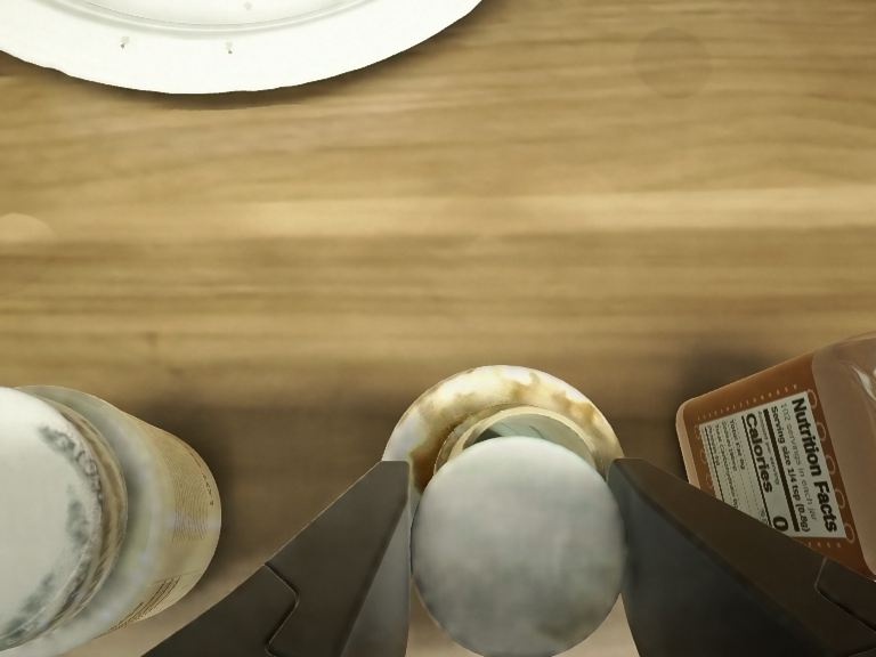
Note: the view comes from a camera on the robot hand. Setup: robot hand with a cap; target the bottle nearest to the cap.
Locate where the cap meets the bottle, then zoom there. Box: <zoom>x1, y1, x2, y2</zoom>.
<zoom>240, 237, 660, 657</zoom>
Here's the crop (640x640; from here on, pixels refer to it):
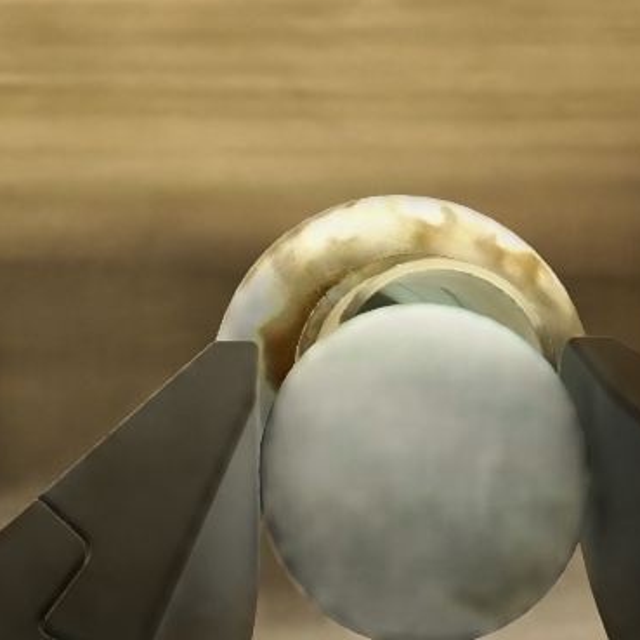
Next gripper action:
Swing the cap's back end 4° right and 5° down in the image, pivoting on its leading end. Shift the cap 3.6 mm right and 8.9 mm up in the image. Then slide it straight on.
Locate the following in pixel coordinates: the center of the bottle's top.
(442, 374)
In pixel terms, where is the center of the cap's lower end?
(413, 476)
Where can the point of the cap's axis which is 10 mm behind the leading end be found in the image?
(424, 468)
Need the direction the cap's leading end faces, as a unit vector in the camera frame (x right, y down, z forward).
[0.00, 0.32, 0.95]
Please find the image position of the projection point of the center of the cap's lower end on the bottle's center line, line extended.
(450, 372)
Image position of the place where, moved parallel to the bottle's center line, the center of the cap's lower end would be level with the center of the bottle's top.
(406, 475)
